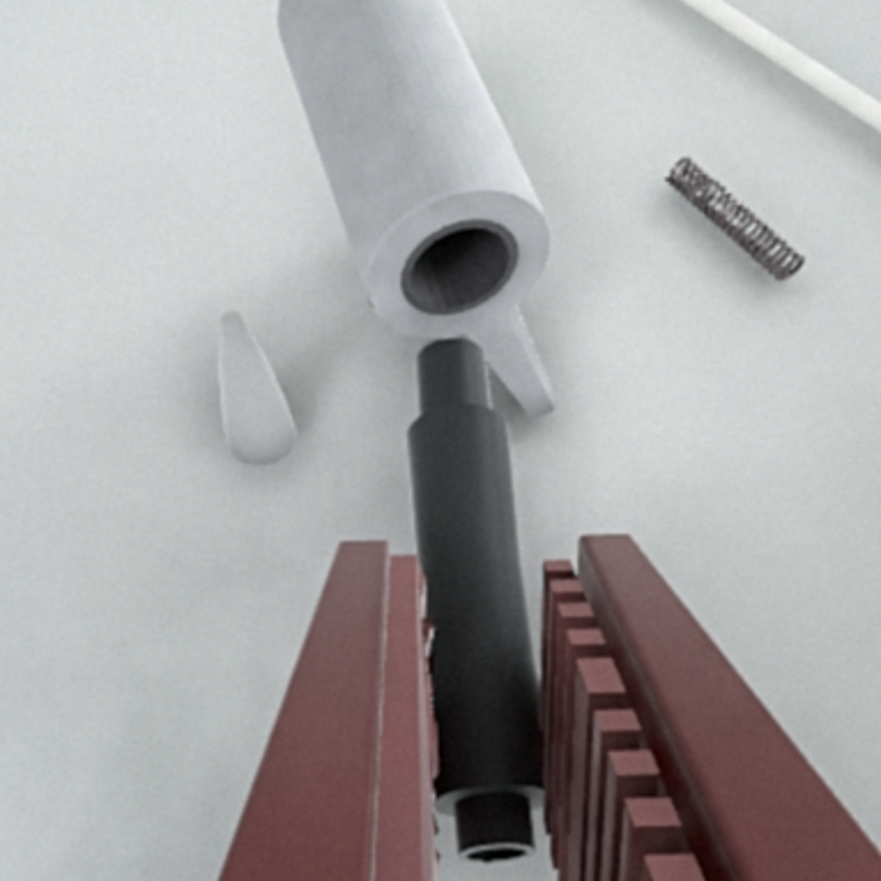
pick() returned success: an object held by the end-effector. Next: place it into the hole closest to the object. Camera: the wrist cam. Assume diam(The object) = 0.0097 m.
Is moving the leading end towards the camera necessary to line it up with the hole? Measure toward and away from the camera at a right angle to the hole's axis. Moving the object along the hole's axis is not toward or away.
Yes
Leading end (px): [450, 361]
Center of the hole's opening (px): [459, 269]
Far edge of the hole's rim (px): [471, 302]
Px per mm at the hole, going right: 10.2
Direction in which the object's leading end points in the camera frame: [-0.05, -0.89, 0.46]
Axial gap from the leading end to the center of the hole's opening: 8.4 mm
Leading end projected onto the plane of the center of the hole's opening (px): [427, 300]
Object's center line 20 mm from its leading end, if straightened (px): [513, 530]
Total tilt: 12°
